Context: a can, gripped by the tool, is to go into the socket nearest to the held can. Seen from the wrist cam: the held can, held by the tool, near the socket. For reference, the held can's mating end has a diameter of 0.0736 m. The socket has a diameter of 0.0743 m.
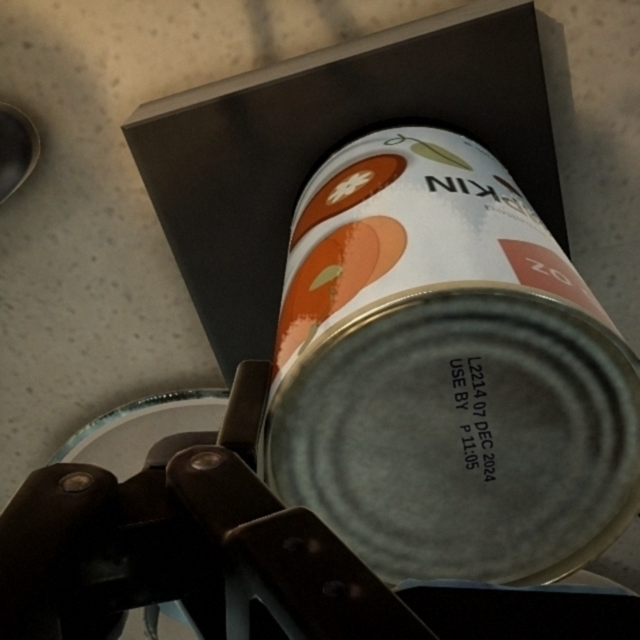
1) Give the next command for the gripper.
It's lined up and straight, so push it straight in.
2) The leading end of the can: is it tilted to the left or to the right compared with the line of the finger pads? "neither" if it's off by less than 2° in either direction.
neither
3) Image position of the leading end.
(407, 241)
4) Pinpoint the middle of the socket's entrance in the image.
(405, 232)
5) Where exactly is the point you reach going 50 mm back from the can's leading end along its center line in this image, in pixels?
(424, 314)
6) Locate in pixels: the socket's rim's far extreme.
(435, 327)
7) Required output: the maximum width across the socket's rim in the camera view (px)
232 px
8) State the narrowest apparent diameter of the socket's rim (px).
212 px
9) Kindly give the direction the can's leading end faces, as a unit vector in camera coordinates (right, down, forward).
[0.01, -0.47, 0.88]
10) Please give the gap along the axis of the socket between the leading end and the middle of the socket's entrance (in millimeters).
7.6 mm
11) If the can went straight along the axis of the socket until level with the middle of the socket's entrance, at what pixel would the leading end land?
(404, 232)
